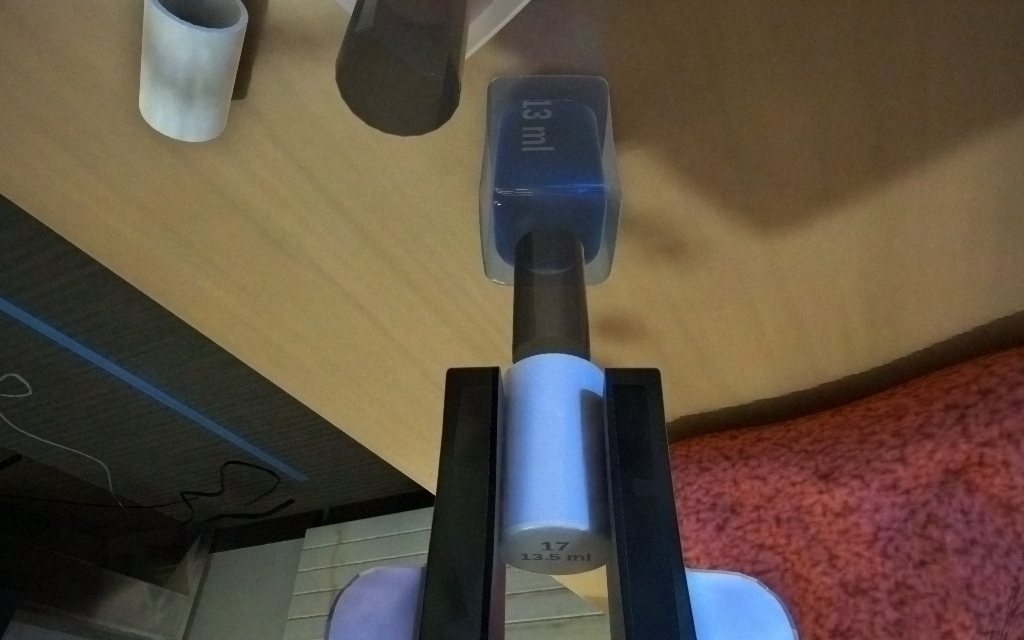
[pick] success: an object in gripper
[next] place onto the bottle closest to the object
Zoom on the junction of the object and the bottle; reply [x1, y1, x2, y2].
[390, 240, 760, 610]
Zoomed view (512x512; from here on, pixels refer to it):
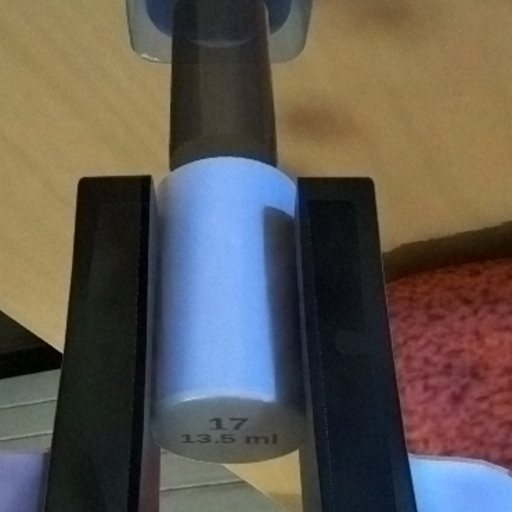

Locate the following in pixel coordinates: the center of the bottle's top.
(223, 165)

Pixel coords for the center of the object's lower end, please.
(226, 203)

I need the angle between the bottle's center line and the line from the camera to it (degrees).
56°

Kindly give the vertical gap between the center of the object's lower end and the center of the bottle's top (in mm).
5.6 mm

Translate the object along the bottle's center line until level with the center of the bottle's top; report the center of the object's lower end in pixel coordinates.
(225, 164)

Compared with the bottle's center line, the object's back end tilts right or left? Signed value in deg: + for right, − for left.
-1

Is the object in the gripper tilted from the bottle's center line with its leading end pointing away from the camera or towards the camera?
away

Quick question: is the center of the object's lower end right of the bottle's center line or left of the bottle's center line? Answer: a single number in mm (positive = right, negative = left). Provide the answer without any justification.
0.2

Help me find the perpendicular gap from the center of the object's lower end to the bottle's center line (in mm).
0.4 mm
